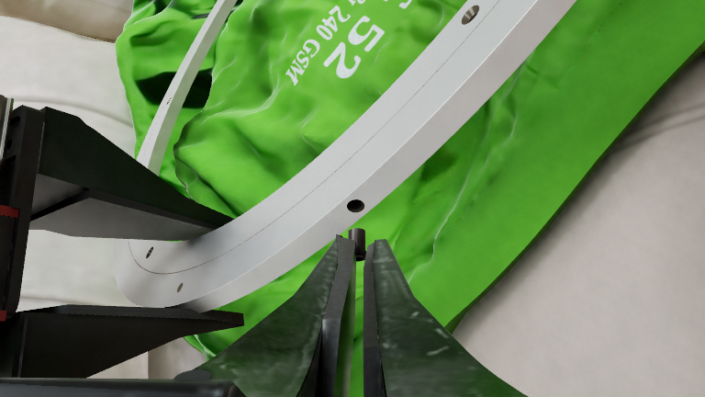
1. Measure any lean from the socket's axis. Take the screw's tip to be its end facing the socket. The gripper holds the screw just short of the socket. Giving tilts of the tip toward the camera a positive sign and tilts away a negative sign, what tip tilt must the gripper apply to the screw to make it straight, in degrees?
-22°
